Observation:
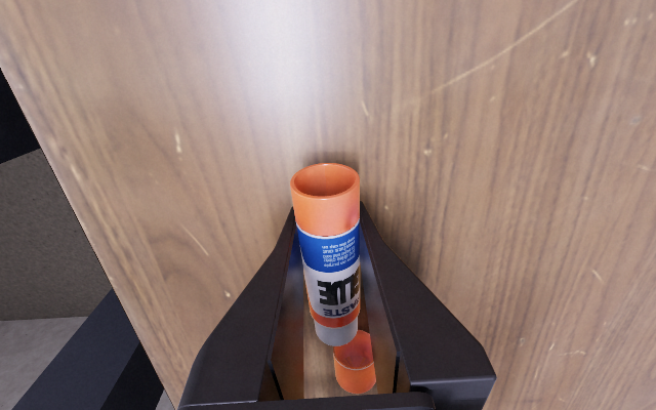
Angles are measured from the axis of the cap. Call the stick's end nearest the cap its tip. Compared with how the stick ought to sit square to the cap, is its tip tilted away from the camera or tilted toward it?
Away from the camera

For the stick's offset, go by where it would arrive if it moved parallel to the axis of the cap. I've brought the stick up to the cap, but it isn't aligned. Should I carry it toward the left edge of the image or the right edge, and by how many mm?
The right edge, 10.4 mm

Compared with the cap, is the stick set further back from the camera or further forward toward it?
Further forward
